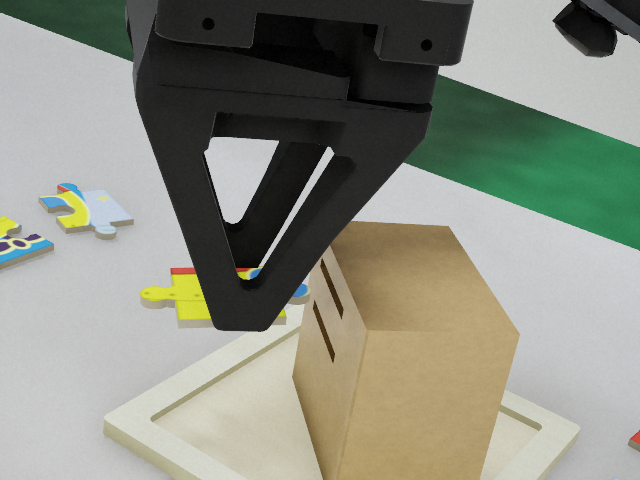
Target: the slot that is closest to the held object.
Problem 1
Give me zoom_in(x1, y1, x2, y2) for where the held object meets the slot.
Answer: zoom_in(100, 150, 380, 430)
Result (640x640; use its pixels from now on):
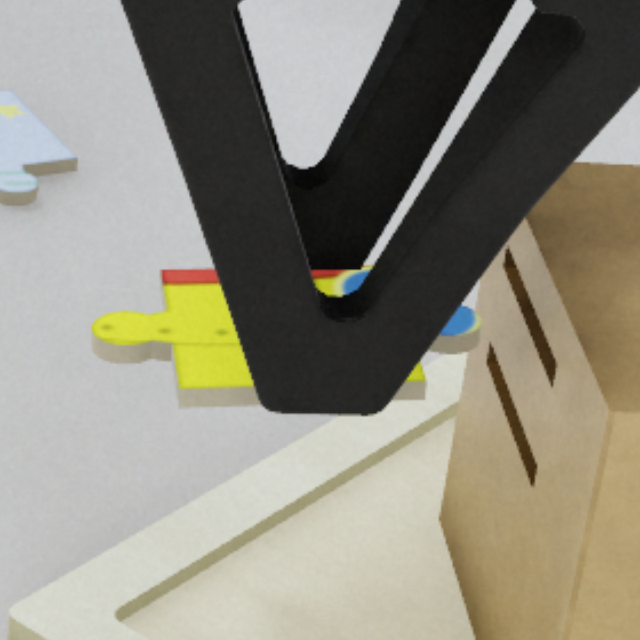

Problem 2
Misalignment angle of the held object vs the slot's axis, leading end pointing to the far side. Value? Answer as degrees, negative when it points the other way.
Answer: -2

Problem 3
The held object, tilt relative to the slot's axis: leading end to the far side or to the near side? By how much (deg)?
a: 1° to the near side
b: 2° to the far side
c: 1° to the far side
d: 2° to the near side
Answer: d

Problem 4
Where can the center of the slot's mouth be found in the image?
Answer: [528, 313]

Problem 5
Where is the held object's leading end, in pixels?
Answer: [480, 327]

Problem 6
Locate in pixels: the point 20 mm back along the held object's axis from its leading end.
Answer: [319, 331]

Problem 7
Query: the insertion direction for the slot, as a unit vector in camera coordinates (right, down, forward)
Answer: [0.97, 0.05, 0.25]

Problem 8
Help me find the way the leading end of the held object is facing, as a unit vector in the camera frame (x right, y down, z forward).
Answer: [0.98, -0.02, 0.21]

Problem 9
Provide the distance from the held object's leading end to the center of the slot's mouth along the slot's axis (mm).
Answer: 6

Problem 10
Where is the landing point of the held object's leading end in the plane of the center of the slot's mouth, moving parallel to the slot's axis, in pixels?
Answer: [524, 328]

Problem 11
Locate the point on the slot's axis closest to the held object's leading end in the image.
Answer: [484, 311]
